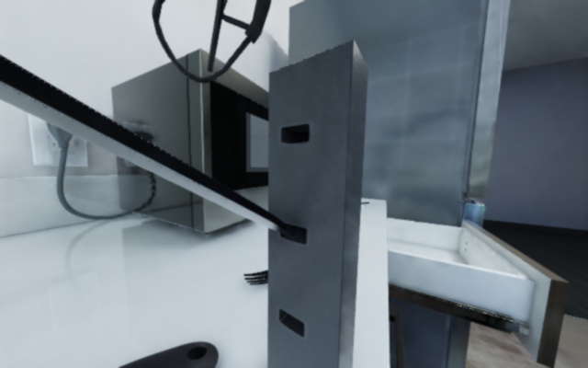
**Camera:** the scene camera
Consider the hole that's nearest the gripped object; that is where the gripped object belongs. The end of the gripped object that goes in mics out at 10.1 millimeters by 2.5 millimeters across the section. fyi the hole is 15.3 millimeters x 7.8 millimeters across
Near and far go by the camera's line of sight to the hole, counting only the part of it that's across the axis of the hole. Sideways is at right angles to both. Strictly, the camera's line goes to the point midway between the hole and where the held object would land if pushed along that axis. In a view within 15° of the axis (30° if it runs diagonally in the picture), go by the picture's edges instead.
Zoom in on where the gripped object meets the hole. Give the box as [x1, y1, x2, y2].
[220, 190, 350, 320]
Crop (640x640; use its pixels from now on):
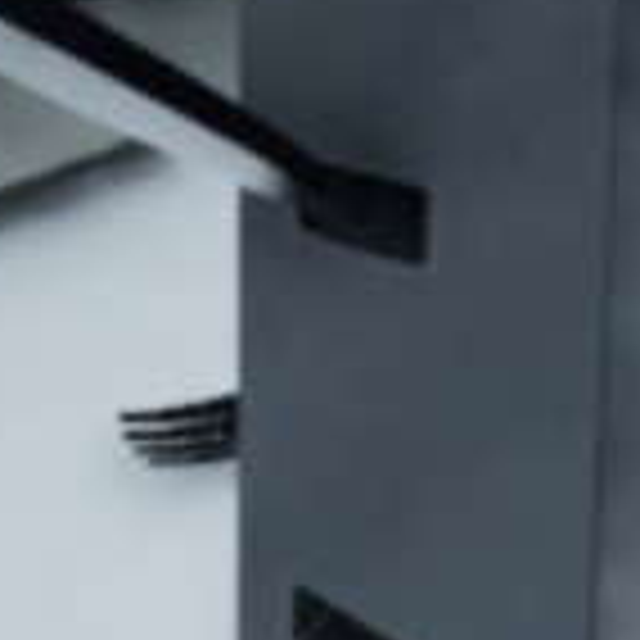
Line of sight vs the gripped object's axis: 28.7°
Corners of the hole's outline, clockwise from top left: x=298, y=156, x=427, y=189, x=425, y=271, x=297, y=231
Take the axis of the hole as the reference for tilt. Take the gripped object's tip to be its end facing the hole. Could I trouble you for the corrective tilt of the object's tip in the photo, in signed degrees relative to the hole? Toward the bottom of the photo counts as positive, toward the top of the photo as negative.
-22.4°
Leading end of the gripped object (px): x=350, y=214
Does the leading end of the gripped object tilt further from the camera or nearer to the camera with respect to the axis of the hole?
Further
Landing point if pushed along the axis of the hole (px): x=360, y=208
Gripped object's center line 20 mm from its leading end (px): x=239, y=154
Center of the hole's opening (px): x=359, y=211
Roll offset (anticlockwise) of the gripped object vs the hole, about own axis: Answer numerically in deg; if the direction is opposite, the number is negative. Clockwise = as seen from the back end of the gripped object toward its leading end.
2.5
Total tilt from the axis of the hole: 31.3°
